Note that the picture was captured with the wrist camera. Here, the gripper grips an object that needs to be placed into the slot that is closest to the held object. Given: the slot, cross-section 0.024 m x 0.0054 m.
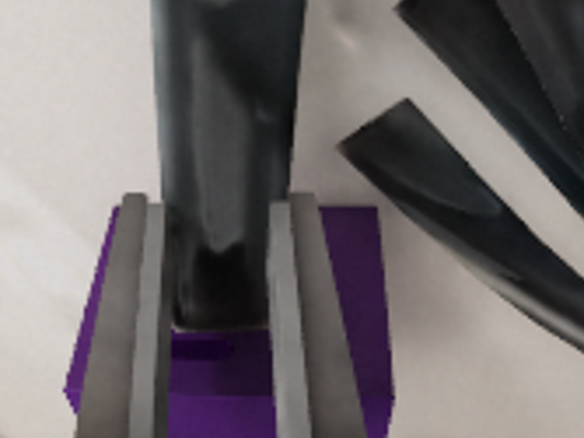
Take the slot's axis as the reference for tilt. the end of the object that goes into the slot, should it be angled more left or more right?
right
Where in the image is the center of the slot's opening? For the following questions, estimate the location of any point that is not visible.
[176, 348]
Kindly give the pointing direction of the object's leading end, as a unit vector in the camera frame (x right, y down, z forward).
[-0.06, 0.73, 0.68]
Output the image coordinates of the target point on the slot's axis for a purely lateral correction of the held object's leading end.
[172, 334]
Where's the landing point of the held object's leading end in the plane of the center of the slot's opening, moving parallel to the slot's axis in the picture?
[226, 341]
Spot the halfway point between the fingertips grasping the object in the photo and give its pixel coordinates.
[219, 235]
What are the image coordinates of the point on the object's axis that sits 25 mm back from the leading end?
[225, 241]
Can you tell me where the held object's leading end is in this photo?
[224, 326]
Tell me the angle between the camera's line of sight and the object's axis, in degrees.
37 degrees
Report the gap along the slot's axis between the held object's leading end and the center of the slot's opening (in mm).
5.1 mm
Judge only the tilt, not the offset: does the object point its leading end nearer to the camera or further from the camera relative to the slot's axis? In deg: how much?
further, 2 degrees
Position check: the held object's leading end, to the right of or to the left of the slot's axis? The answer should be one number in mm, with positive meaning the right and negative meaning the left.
10.7
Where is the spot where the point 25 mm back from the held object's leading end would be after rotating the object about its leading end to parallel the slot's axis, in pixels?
[213, 240]
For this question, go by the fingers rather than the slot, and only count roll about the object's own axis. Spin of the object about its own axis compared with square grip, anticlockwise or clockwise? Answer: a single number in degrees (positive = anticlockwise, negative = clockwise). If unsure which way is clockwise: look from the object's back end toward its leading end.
2
